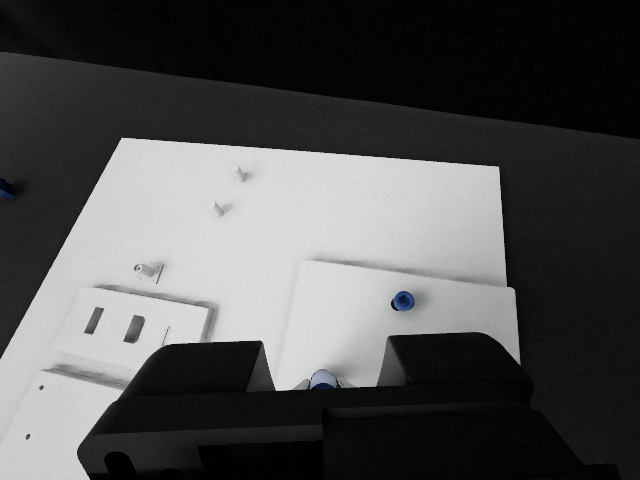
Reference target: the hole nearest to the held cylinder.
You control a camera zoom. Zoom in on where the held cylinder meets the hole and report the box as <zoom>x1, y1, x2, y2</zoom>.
<zoom>260, 320, 360, 420</zoom>
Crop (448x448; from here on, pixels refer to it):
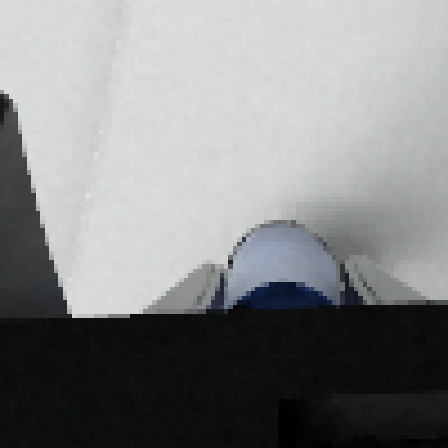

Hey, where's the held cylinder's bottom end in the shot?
(284, 284)

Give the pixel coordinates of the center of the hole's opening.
(281, 284)

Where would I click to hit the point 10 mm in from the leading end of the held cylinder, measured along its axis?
(284, 297)

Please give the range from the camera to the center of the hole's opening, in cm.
19.8 cm

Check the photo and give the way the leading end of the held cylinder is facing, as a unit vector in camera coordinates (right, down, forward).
[0.01, 0.33, 0.94]

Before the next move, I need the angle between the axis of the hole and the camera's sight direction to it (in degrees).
8°

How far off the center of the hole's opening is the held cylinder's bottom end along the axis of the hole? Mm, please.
Can't tell exactly when looking along the axis: about 0 to 13 mm. A side view would help.

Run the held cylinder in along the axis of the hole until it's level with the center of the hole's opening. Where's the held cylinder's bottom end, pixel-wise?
(284, 283)

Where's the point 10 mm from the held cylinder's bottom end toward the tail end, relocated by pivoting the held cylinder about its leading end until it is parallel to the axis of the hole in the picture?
(277, 293)

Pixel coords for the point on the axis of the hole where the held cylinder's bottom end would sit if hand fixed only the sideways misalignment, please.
(280, 285)

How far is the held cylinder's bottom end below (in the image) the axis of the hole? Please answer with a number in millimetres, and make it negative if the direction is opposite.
-0.1

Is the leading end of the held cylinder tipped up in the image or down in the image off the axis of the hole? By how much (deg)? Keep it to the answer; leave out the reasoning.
up, 2°

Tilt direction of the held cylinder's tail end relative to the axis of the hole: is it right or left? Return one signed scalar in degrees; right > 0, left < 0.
6

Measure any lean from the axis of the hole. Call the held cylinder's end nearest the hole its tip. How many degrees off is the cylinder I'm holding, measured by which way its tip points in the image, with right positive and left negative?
-6°

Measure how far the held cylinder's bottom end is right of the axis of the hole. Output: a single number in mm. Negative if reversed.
0.5

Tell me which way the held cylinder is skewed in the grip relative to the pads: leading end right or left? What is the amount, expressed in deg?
0°
